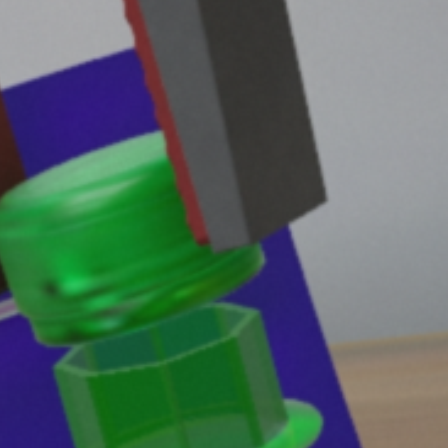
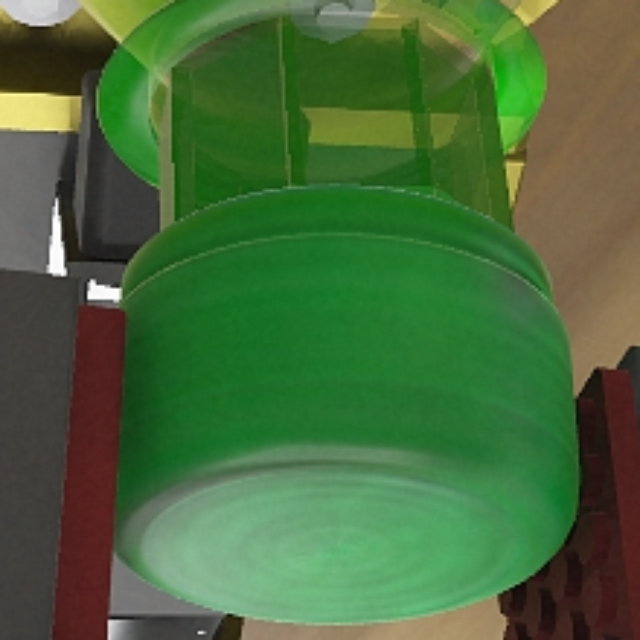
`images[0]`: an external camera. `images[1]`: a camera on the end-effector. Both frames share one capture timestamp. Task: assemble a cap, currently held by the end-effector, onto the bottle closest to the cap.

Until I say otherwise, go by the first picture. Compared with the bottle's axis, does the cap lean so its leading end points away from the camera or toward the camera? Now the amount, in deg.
toward, 2 degrees
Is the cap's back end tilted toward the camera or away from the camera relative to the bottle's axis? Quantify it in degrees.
away, 2 degrees
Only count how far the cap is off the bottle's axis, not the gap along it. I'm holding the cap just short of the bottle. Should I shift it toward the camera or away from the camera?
I should shift it toward the camera.
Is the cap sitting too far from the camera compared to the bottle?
Yes
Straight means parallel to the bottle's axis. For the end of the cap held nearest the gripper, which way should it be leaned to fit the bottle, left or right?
right
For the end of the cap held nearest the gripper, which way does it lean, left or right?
left
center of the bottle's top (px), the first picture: [156, 338]
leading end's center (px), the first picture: [151, 301]
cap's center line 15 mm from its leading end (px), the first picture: [108, 180]
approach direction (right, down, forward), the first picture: [0.27, 0.94, 0.22]
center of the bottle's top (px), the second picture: [337, 274]
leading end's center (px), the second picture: [337, 296]
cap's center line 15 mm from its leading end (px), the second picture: [335, 516]
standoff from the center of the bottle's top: 3.5 mm
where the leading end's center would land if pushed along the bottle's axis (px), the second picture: [333, 248]
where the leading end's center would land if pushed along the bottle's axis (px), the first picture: [159, 330]
